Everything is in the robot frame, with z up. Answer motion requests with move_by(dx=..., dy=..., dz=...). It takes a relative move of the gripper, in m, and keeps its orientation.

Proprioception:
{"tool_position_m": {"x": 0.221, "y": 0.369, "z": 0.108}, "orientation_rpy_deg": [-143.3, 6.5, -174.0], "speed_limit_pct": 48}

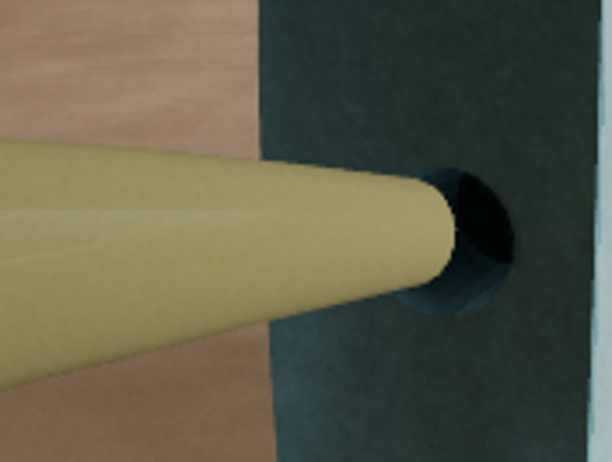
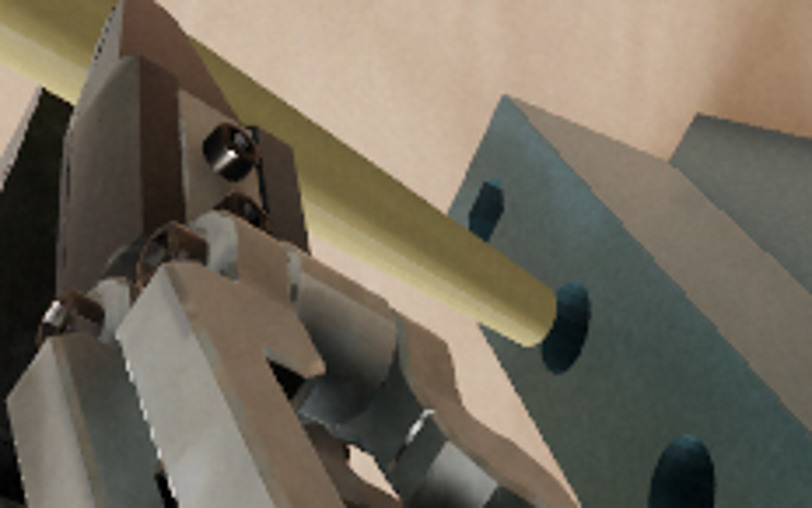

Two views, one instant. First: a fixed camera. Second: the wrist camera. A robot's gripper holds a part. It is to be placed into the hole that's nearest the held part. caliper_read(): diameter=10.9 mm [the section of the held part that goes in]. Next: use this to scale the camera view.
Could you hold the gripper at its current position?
move_by(dx=0.000, dy=0.000, dz=0.000)
